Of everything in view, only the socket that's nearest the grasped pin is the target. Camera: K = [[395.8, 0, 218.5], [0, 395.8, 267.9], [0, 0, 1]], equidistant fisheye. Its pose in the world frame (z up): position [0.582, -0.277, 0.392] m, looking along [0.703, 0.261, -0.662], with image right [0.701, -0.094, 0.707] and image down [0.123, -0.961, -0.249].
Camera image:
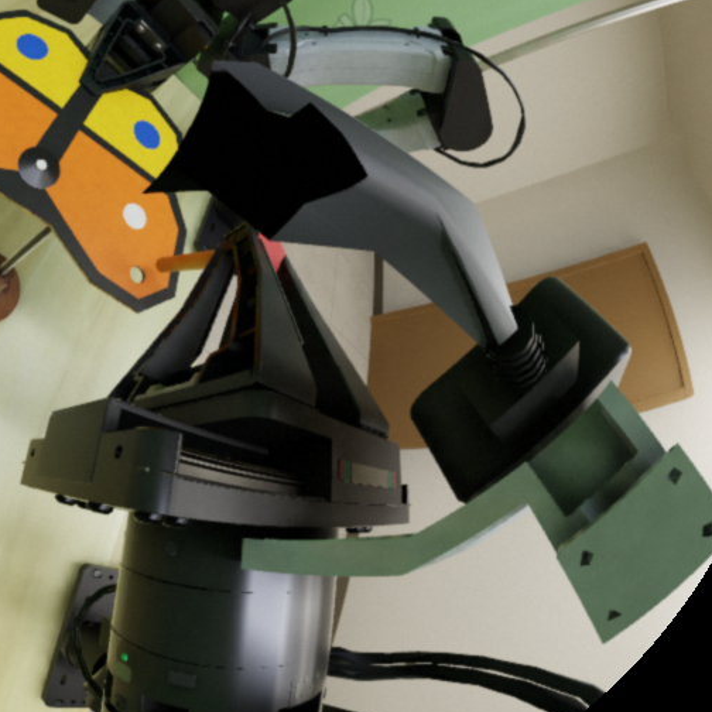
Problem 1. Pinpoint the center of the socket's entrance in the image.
(137, 274)
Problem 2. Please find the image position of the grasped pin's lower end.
(161, 265)
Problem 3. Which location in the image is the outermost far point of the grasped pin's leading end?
(167, 262)
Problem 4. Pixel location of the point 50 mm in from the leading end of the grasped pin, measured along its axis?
(217, 259)
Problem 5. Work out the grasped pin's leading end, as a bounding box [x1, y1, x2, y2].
[154, 257, 167, 272]
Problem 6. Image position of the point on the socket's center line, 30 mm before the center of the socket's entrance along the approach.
(171, 260)
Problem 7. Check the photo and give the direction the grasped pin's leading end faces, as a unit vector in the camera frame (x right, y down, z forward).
[-0.60, 0.05, 0.80]
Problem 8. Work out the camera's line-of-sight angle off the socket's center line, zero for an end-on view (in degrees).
37 deg
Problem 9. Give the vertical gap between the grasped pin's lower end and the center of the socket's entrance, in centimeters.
1.64 cm
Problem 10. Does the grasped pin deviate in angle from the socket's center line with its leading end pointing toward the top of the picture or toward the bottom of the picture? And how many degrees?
up, 8 deg
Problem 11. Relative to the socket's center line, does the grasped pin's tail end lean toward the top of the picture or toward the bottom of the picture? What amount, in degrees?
down, 8 deg
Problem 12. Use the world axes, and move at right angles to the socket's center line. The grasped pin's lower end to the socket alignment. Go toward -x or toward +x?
-x
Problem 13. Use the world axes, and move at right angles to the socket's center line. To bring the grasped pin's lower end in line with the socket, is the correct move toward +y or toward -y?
-y
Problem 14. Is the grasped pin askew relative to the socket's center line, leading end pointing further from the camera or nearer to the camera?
further
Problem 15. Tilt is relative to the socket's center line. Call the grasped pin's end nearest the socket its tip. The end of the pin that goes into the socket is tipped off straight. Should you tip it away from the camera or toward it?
toward
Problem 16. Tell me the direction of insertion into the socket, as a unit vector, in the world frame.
[0.00, 0.00, -1.00]
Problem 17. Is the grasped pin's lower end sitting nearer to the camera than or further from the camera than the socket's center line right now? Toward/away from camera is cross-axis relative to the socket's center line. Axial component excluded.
further
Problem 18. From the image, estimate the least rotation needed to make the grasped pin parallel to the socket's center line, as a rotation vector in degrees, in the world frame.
[-13, 9, 0]
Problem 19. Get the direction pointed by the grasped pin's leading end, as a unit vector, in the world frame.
[0.15, 0.22, -0.96]
